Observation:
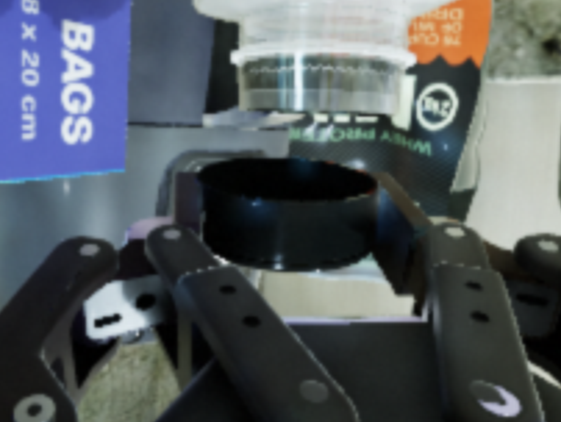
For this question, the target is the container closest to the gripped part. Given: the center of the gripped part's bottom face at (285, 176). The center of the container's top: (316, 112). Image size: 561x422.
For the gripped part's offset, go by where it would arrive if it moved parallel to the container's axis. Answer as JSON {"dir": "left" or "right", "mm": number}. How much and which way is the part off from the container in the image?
{"dir": "left", "mm": 8.3}
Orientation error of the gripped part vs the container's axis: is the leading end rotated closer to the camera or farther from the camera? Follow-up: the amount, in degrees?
10 degrees closer
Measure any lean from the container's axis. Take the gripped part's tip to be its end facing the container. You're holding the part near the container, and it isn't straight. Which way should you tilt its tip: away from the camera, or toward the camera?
away
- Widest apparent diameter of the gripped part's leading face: 186 px
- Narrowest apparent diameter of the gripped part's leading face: 47 px
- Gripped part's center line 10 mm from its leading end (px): (283, 207)
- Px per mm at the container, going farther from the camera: 0.1
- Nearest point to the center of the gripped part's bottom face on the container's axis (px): (312, 174)
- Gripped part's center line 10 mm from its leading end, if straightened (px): (283, 209)
